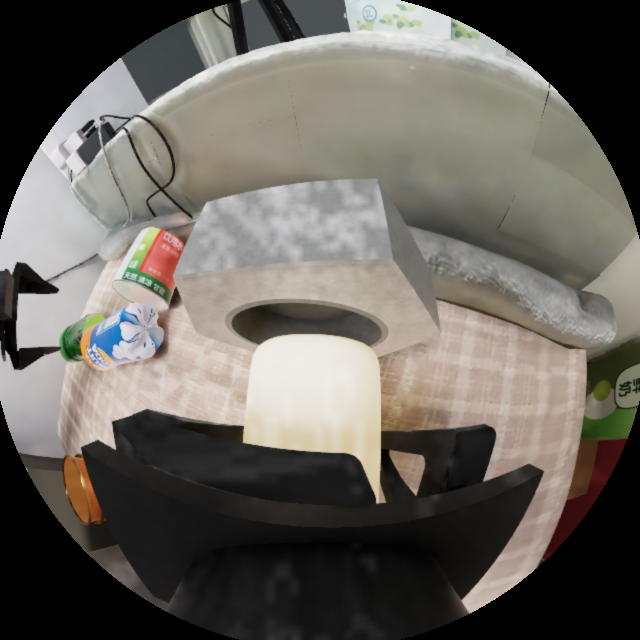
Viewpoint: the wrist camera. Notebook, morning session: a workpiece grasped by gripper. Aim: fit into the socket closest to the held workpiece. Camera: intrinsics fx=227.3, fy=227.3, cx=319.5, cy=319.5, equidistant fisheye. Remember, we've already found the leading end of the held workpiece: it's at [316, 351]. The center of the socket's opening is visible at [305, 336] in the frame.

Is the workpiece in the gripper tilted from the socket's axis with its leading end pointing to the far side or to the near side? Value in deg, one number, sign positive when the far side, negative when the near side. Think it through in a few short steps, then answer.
If it were straight, the workpiece would be seen about 76° from end-on
It's seen about 74° from end-on
Its back end leans 76 - 74 = 2° to the near side, so its leading end points to the far side
Answer: 2

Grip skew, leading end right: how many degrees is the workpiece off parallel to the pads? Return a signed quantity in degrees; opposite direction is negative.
-2

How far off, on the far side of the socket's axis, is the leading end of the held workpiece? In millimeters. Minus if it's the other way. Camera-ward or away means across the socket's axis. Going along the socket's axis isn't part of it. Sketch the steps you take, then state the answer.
Leading end at [316, 351], socket at [305, 336]
Gap along the axis ≈ 4.3 mm
Pushed straight in, it lands at [316, 344]
Its miss has a component of 7.8 px to the far side
Scale that way ≈ 0.51 px/mm
Offset = 7.8 / 0.51 = 15.3 mm
Answer: 15.3
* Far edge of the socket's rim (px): [306, 353]
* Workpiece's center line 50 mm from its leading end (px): [312, 438]
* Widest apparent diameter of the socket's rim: 151 px
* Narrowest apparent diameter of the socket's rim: 50 px
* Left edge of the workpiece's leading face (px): [261, 348]
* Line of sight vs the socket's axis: 72 deg
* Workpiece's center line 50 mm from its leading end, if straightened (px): [311, 437]
